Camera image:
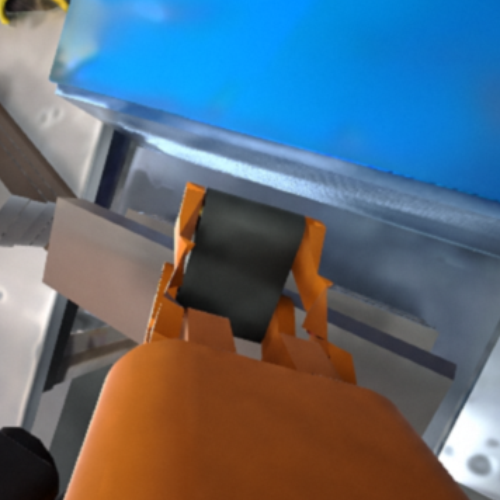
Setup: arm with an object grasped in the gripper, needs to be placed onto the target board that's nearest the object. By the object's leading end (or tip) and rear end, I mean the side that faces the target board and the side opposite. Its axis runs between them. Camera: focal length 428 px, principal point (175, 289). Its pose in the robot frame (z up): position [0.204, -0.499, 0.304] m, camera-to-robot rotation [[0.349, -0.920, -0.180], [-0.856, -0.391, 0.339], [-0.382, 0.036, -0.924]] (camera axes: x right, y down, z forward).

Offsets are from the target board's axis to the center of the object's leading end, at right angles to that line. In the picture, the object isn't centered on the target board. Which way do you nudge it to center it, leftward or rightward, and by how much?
Rightward, 5 mm

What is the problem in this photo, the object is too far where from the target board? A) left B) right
A

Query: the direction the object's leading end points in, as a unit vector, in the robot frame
[0.17, -0.18, -0.97]

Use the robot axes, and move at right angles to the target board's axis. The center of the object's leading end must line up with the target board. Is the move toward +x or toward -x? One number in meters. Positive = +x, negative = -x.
0.002

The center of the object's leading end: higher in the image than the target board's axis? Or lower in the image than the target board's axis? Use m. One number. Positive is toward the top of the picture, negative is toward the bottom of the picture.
-0.001

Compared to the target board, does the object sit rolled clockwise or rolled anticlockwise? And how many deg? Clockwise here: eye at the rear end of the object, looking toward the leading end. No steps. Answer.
0°

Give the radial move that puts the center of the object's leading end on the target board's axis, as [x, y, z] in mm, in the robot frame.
[2.5, -4.2, 0.0]

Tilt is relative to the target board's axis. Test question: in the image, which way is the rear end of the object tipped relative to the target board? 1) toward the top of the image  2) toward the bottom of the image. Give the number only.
2

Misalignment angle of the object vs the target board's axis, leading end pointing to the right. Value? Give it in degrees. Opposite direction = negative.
13

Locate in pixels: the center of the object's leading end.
(209, 310)

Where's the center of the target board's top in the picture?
(247, 301)

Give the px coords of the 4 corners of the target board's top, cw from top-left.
(127, 207), (441, 332), (396, 418), (103, 278)

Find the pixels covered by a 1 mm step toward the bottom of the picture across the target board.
1.9

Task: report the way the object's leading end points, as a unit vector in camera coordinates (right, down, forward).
[0.58, -0.12, 0.81]

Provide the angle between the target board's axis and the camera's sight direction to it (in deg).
13°

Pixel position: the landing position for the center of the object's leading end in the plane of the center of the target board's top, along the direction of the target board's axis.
(238, 302)
